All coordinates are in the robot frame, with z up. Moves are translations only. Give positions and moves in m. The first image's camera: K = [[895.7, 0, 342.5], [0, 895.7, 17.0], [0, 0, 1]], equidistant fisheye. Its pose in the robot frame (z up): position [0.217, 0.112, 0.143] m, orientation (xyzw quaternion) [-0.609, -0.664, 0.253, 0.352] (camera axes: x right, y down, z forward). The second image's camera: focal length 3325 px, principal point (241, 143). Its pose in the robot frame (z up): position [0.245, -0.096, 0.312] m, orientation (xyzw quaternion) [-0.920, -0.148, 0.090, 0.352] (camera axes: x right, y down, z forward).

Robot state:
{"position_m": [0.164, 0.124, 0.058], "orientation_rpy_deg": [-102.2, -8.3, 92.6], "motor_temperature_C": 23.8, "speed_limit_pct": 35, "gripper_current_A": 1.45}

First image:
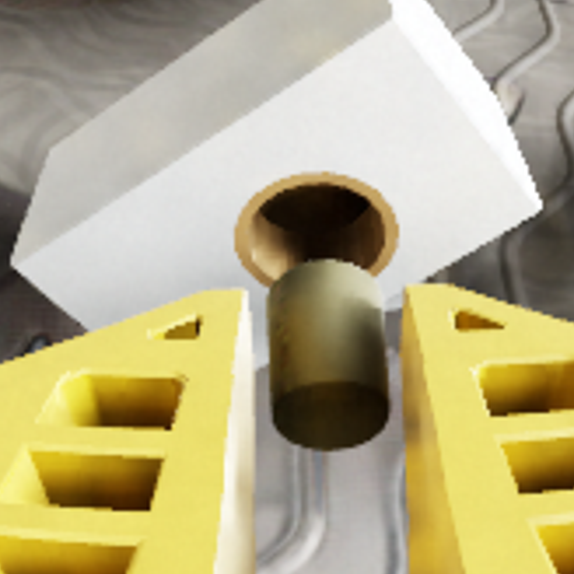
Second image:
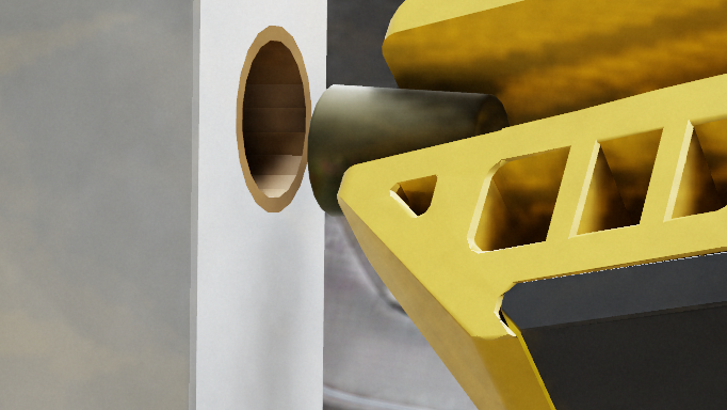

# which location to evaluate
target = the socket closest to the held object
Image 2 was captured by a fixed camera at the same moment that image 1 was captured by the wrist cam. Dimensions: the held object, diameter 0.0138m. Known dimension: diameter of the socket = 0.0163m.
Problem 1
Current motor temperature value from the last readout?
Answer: 23.8 C
